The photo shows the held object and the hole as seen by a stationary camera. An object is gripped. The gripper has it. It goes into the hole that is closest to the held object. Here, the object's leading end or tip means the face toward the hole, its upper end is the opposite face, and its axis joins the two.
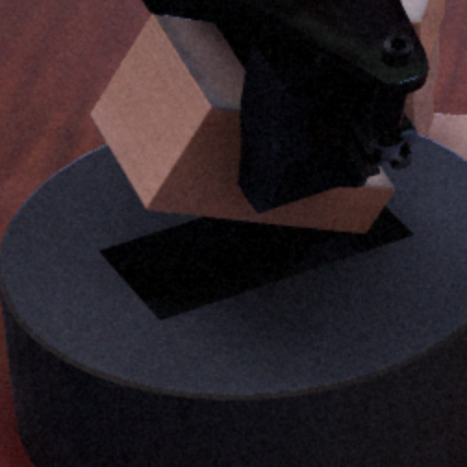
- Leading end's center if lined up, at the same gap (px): (251, 169)
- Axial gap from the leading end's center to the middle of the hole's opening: 18.8 mm
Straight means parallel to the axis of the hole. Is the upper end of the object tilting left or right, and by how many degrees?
Right, 32.2 degrees
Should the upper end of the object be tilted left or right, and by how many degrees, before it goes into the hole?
Left, 32.2 degrees
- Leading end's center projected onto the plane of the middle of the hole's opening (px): (234, 250)
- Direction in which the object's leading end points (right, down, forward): [-0.50, 0.72, 0.48]
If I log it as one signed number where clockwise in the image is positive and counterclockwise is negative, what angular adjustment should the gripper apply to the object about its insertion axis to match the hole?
2.1°
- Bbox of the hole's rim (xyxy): [98, 170, 414, 320]
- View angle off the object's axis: 61.4°
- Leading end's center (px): (229, 176)
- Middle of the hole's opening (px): (256, 242)
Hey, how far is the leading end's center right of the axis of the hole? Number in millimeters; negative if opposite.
-4.8
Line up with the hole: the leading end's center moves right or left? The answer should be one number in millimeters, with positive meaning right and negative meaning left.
4.8
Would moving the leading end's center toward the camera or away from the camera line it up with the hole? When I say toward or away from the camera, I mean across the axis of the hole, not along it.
Away
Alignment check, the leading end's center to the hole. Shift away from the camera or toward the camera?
Away
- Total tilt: 32.2°
